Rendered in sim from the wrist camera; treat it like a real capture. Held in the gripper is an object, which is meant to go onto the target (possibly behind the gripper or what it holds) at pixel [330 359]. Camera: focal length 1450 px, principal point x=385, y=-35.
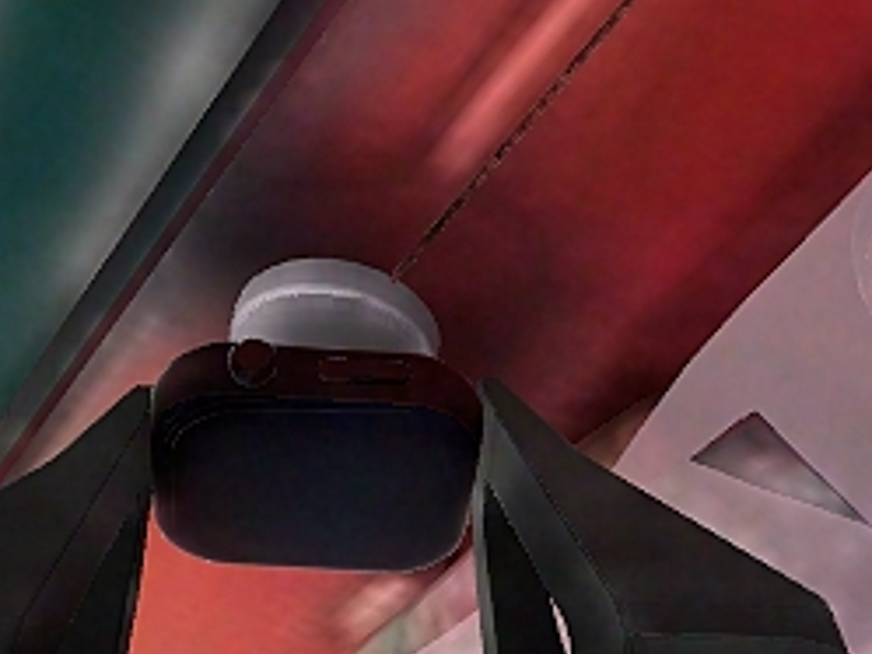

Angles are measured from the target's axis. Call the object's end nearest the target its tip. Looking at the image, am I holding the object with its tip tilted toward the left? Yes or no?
Yes
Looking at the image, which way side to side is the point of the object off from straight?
Left
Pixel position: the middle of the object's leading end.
x=316, y=422
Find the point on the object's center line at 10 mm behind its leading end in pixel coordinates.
x=312, y=486
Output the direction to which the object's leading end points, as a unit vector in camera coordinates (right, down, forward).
[0.02, -0.60, 0.80]
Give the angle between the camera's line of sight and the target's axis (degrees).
53.1°
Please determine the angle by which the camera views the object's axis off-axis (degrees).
54.3°
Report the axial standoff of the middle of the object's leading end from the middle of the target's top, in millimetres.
9.4 mm
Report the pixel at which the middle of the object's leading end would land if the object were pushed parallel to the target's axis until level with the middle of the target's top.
x=329, y=366
